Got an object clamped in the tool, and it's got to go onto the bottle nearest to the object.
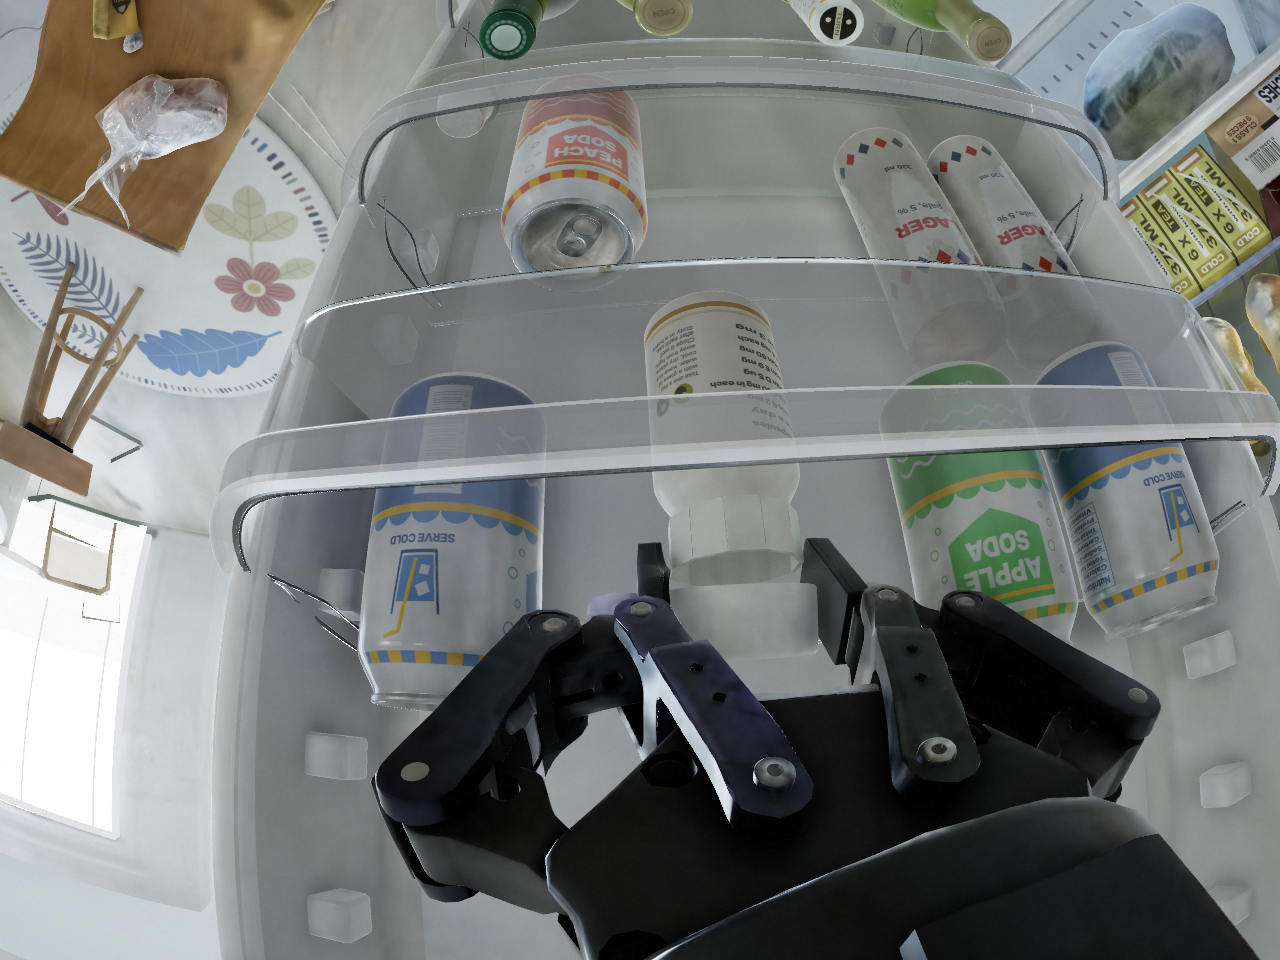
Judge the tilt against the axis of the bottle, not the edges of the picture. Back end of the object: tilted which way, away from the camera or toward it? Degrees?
Away from the camera, 9°

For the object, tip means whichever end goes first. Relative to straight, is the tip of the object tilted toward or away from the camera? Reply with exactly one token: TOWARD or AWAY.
TOWARD

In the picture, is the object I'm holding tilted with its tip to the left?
No

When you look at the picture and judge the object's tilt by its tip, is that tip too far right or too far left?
The tip is too far right.
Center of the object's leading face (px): [737, 590]
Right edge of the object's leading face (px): [816, 586]
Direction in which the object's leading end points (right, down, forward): [-0.01, -0.96, 0.27]
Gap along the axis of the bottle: 5.7 mm
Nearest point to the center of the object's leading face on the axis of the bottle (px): [738, 590]
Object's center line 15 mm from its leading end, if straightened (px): [742, 643]
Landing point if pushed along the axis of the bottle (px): [735, 570]
